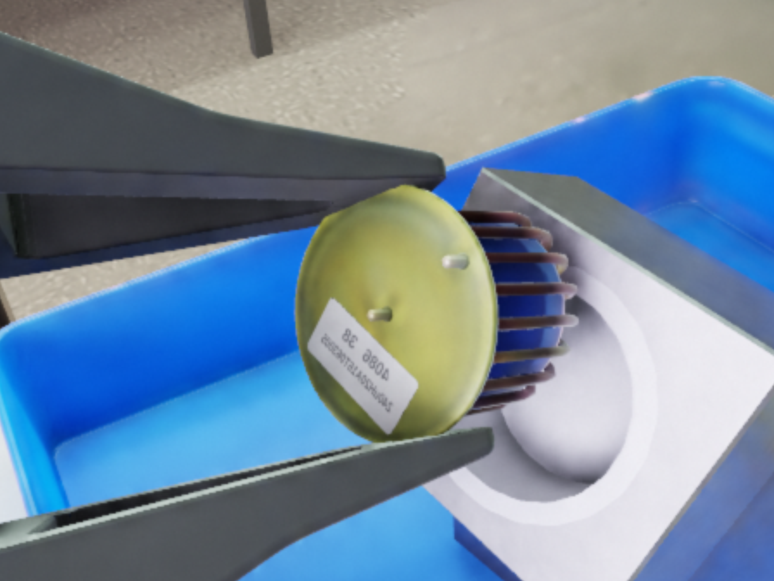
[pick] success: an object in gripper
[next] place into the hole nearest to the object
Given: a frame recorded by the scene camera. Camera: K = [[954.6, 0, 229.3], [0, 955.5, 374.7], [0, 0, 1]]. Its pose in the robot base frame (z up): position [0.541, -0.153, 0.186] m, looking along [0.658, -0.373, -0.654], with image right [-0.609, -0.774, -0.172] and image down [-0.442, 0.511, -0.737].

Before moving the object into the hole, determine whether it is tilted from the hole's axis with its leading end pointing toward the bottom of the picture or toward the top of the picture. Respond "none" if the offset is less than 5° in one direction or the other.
none
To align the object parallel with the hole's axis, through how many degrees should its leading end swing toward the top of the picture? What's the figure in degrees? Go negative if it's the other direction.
0
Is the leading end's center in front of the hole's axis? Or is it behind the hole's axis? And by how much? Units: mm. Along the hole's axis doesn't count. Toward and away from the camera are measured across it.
1 mm behind
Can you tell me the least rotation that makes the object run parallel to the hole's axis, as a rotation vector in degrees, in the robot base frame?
[1, -1, 1]
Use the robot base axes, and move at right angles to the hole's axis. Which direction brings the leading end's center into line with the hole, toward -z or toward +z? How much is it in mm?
9 mm -z
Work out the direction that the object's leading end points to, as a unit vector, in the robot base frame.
[-0.02, -0.88, -0.47]
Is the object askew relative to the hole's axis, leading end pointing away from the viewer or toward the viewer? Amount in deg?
2° toward
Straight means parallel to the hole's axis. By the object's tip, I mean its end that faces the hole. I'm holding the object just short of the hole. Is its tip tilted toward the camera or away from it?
Toward the camera.
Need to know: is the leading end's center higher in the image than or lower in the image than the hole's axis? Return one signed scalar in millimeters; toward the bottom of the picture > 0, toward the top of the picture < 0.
-13
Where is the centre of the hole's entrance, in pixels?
[524, 391]
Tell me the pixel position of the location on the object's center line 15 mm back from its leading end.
[436, 312]
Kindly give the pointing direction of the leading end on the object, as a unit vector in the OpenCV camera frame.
[0.78, -0.09, 0.62]
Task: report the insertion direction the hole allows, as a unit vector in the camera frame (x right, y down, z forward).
[0.76, -0.08, 0.65]
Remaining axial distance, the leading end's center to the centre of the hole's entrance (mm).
2 mm
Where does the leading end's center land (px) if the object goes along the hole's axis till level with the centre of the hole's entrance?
[507, 306]
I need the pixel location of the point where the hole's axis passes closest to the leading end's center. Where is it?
[516, 393]
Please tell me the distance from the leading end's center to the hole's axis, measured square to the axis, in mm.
14
